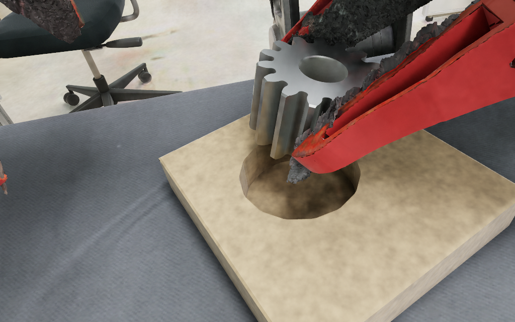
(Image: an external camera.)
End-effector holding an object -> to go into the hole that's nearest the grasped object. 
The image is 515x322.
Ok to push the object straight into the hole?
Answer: Not yet. Swing the object's top 13° left, pivoting on its lower end. Move the object 3.9 mm left and 12.1 mm toward the camera. Then slide it straight in.
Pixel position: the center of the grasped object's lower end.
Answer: [307, 129]
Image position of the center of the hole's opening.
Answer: [298, 170]
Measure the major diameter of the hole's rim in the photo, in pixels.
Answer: 120
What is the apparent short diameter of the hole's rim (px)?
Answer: 87
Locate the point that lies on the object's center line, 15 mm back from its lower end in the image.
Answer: [316, 95]
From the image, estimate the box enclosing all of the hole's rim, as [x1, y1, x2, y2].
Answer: [239, 132, 359, 219]
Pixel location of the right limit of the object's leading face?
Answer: [364, 136]
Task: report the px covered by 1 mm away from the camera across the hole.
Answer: 2.0
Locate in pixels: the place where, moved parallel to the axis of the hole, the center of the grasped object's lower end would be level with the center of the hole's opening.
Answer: [308, 147]
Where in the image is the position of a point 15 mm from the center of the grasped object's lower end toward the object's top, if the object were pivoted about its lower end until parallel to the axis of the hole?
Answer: [305, 95]
